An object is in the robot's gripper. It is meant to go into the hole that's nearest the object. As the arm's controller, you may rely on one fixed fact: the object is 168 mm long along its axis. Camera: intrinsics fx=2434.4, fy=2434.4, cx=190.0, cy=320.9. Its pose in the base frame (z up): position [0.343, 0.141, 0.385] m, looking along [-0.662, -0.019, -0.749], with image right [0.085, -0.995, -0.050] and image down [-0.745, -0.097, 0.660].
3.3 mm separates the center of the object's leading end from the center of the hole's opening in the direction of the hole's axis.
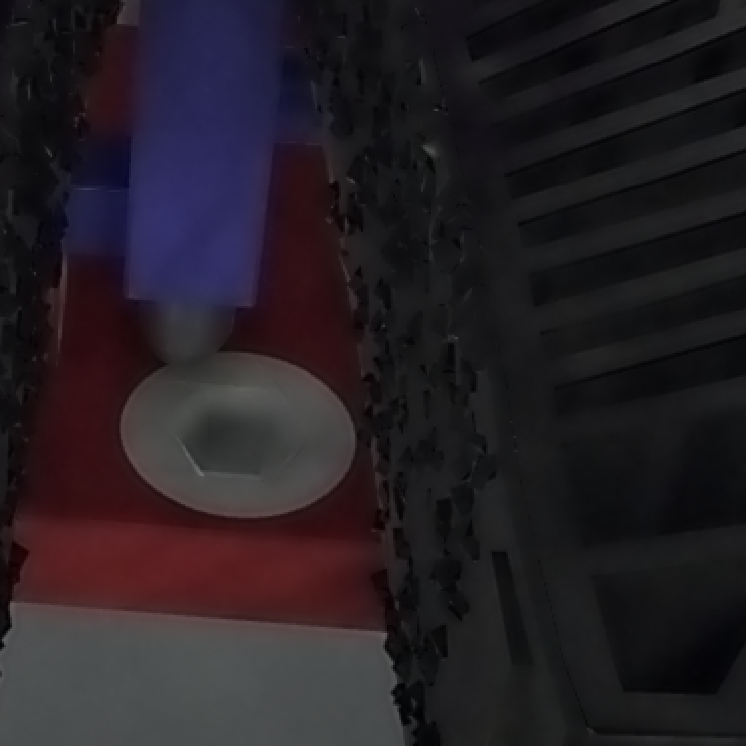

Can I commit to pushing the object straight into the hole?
No. Tilt the object's rear end 5° further from the camera, pivoting on its leading end. Move the object 4.0 mm to the right and 4.3 mm nearer to the camera. Then slide it straight in.
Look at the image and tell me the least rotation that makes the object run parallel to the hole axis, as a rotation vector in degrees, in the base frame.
[0, 5, 0]
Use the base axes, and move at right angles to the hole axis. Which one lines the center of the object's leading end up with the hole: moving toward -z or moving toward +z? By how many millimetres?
+z, 4.4 mm
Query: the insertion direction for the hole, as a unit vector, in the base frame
[-1.00, -0.02, 0.00]
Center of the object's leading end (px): (184, 345)
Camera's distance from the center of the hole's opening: 15.5 cm
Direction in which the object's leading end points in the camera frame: [-0.06, 0.68, 0.73]
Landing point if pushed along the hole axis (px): (180, 383)
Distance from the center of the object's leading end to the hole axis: 5.8 mm
